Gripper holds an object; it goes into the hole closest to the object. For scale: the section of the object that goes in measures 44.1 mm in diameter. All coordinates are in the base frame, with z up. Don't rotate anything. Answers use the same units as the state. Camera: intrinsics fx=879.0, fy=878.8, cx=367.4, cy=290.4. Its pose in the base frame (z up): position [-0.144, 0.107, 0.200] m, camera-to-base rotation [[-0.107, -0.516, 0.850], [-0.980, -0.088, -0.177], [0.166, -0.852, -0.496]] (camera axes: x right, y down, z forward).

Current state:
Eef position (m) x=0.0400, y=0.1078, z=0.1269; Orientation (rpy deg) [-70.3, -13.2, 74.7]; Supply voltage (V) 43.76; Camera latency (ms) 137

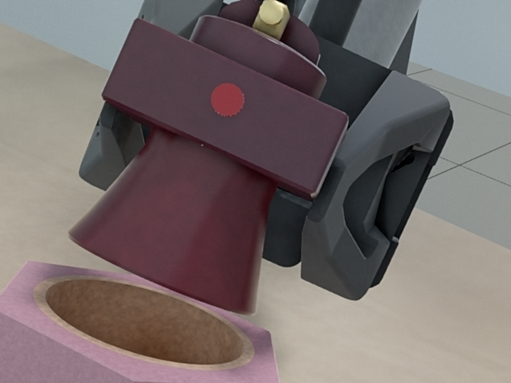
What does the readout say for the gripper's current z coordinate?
0.1269
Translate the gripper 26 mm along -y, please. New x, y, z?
x=0.0400, y=0.0818, z=0.1269
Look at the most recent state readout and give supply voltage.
43.76 V
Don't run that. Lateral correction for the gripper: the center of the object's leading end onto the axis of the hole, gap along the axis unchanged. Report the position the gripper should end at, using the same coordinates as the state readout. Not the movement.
x=0.0401, y=0.1080, z=0.1269
